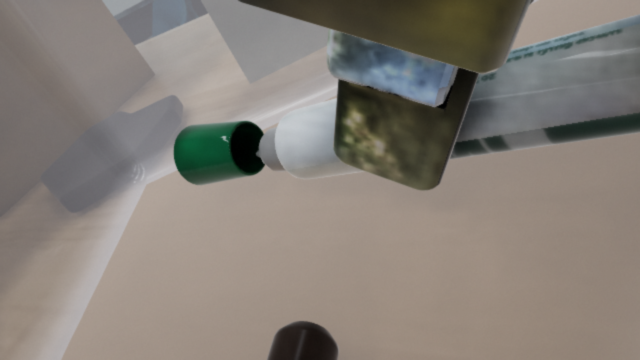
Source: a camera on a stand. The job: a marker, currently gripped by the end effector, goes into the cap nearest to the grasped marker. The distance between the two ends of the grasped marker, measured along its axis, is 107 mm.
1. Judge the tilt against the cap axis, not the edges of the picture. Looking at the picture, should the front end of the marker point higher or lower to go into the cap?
higher

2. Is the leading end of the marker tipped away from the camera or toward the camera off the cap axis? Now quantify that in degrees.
away, 3 degrees

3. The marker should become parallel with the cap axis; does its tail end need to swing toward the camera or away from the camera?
away

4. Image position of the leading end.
(257, 154)

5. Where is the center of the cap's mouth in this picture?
(249, 148)

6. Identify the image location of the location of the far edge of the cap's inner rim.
(266, 146)

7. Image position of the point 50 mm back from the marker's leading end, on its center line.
(420, 120)

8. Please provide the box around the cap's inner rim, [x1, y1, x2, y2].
[230, 123, 267, 173]

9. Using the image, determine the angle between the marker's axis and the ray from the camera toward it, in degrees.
43 degrees

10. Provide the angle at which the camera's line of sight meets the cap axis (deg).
45 degrees

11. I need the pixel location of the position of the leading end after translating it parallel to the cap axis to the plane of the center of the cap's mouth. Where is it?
(253, 154)

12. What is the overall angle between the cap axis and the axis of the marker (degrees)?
4 degrees
